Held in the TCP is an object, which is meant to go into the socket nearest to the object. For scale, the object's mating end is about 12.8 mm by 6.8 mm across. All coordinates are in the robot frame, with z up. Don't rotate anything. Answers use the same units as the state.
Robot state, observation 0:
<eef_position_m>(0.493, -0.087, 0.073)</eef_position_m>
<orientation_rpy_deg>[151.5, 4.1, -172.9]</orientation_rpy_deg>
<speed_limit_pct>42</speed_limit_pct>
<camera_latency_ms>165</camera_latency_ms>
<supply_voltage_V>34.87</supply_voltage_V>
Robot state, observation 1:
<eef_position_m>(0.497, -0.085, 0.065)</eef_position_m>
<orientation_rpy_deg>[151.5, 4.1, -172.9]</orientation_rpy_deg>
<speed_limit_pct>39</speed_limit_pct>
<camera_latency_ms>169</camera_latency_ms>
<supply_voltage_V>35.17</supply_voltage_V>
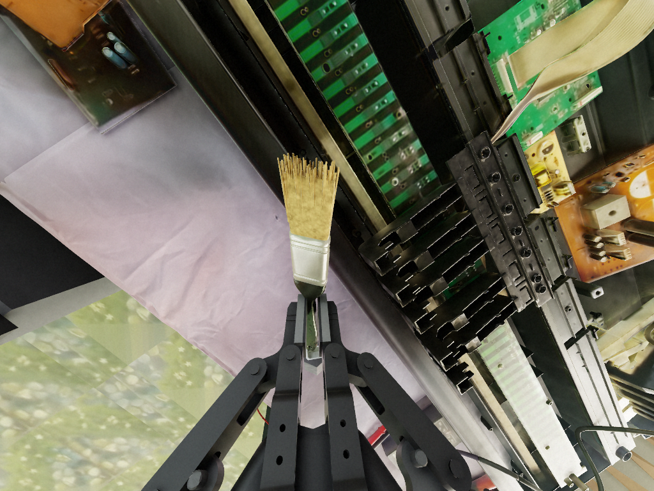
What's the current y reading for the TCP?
-0.085
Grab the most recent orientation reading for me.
[151.5, 4.1, -172.9]
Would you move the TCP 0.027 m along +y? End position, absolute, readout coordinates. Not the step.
(0.497, -0.058, 0.065)
